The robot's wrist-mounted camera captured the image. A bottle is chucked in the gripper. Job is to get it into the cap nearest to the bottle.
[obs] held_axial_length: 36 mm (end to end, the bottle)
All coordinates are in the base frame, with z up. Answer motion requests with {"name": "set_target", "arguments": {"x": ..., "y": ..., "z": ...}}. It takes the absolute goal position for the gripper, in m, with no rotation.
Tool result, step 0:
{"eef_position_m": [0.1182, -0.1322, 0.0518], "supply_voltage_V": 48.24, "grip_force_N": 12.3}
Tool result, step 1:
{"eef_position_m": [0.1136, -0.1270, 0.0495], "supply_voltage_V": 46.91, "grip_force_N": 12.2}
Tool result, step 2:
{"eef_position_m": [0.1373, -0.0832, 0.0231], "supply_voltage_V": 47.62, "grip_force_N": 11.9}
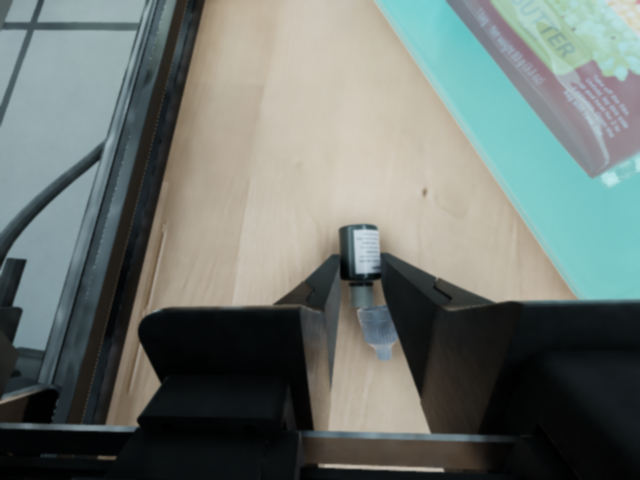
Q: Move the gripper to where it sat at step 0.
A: {"name": "set_target", "arguments": {"x": 0.1182, "y": -0.1322, "z": 0.0518}}
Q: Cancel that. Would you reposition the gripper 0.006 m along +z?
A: {"name": "set_target", "arguments": {"x": 0.1373, "y": -0.0832, "z": 0.0291}}
